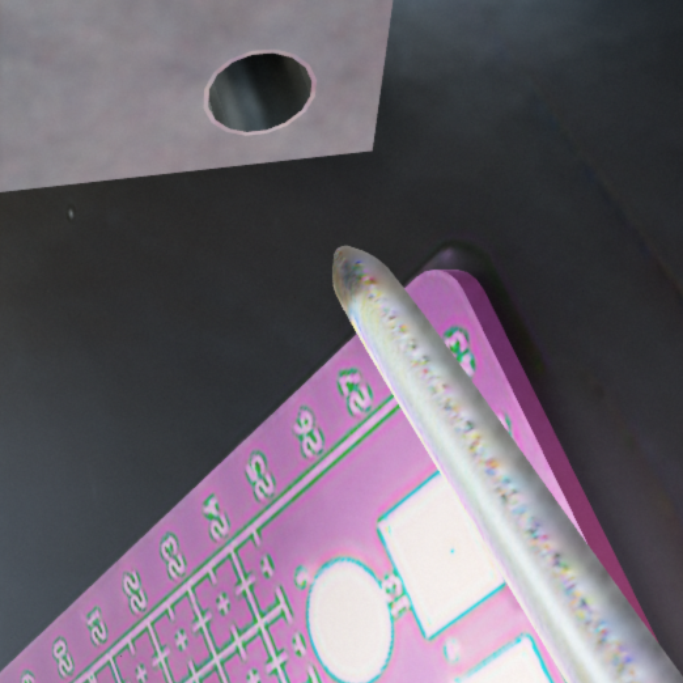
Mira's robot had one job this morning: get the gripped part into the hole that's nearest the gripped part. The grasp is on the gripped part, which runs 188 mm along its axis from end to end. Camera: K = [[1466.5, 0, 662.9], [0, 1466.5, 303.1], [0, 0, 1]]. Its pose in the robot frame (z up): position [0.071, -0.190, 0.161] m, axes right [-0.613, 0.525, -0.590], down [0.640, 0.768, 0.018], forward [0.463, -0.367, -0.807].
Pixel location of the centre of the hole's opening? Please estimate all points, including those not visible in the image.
(259, 93)
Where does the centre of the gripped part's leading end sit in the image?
(342, 251)
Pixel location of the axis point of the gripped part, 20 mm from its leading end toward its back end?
(450, 426)
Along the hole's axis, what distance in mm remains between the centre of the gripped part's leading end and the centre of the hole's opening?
16.2 mm
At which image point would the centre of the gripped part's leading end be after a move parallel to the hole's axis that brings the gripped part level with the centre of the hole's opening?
(281, 85)
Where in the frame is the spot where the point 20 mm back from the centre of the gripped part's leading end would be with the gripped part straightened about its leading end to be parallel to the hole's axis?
(434, 502)
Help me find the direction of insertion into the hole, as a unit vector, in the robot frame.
[0.00, -0.98, -0.21]
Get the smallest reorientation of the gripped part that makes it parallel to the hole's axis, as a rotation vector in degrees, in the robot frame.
[-7, 4, -16]
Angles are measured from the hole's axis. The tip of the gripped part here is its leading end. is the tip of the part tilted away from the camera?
yes
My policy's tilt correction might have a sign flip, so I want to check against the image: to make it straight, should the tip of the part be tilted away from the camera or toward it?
The tip should be tilted toward the camera.
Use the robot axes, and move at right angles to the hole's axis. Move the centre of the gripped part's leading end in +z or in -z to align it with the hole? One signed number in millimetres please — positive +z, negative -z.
1.1
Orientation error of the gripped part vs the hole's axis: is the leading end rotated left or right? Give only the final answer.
left
